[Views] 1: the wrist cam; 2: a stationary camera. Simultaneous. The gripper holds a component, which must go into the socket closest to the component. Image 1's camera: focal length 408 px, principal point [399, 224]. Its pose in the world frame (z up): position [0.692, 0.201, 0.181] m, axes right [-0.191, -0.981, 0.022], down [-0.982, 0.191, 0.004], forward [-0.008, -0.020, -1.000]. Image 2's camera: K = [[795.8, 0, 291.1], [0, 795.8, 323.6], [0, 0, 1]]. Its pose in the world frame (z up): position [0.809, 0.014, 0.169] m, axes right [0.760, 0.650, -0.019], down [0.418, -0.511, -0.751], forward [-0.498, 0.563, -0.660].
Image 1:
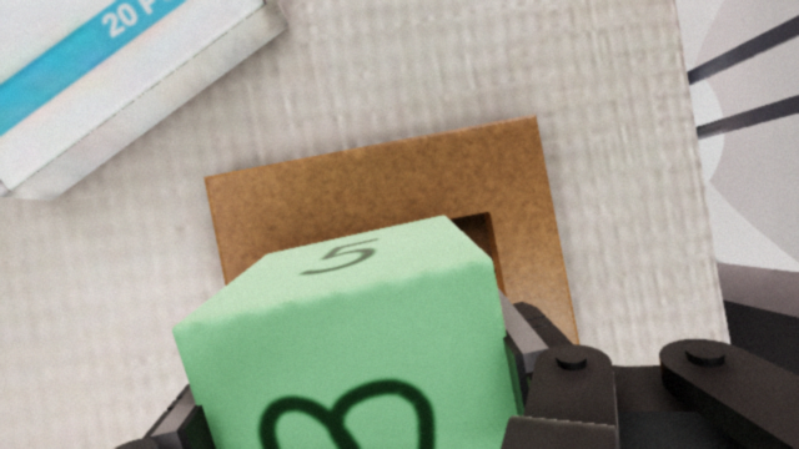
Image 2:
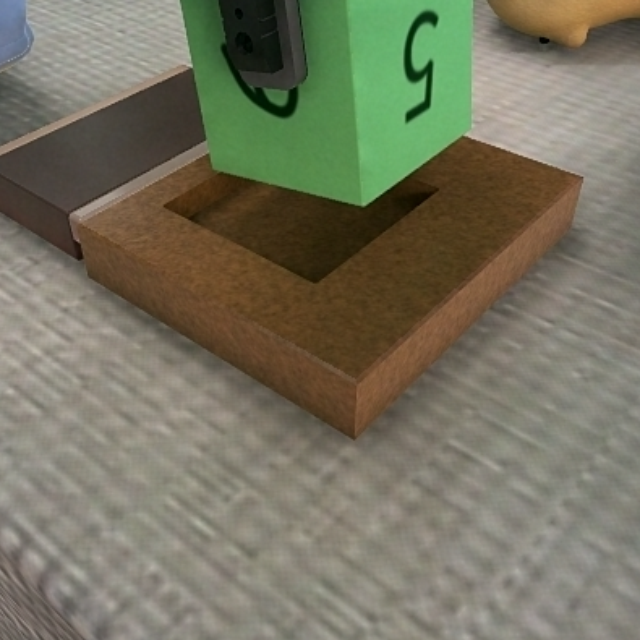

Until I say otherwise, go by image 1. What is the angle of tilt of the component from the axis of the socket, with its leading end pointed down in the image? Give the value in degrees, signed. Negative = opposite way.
-9
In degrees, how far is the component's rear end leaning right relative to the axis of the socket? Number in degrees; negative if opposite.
1
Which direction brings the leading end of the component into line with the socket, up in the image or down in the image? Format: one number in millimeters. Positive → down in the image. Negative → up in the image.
0
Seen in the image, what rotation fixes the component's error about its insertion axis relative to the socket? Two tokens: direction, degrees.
clockwise 2
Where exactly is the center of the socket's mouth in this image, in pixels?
[421, 312]
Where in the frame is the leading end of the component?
[375, 318]
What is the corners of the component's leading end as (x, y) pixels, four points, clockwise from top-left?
[265, 253], [445, 214], [478, 379], [310, 416]
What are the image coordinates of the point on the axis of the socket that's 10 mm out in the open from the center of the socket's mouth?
[423, 318]
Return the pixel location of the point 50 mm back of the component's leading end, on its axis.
[371, 395]
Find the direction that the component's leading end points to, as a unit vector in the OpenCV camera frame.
[-0.03, -0.16, 0.99]
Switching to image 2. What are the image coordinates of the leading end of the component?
[342, 150]
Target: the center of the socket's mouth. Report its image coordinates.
[302, 197]
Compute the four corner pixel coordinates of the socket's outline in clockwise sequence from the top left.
[161, 206], [291, 130], [440, 189], [315, 284]
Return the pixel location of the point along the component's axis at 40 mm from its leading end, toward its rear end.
[331, 34]
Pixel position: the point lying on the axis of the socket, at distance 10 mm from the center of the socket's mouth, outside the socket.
[301, 172]
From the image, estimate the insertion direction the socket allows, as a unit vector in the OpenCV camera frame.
[0.02, 0.75, 0.66]
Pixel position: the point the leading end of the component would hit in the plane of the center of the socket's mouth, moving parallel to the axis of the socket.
[341, 180]
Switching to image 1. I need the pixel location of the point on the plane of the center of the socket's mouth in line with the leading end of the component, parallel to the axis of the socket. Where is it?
[376, 311]
